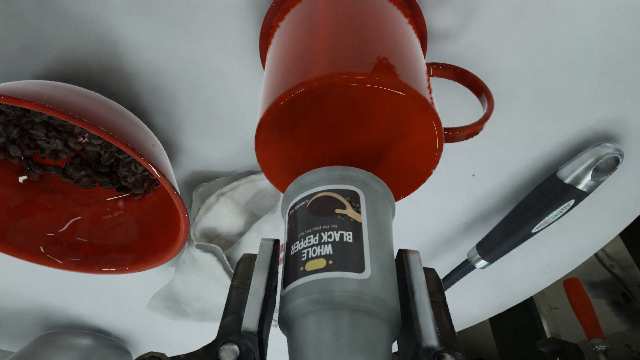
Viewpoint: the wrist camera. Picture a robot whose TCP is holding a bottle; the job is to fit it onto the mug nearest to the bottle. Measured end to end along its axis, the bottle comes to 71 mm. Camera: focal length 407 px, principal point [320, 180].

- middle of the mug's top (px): [347, 157]
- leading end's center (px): [337, 206]
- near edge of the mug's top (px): [347, 78]
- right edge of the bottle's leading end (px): [395, 205]
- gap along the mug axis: 2.00 cm
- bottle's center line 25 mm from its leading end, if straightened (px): [338, 261]
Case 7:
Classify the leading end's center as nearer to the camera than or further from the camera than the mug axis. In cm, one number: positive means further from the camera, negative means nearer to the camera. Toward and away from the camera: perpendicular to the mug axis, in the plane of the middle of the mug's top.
+0.78
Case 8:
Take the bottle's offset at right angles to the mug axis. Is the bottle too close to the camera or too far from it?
Too far
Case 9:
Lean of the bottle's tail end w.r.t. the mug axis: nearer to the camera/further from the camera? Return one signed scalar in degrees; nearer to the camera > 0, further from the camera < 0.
+4
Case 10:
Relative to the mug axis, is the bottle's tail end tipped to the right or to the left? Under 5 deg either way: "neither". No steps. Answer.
neither
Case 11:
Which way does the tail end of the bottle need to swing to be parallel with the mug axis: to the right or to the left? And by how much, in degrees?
left, 1 deg
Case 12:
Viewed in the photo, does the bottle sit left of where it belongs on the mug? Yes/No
Yes
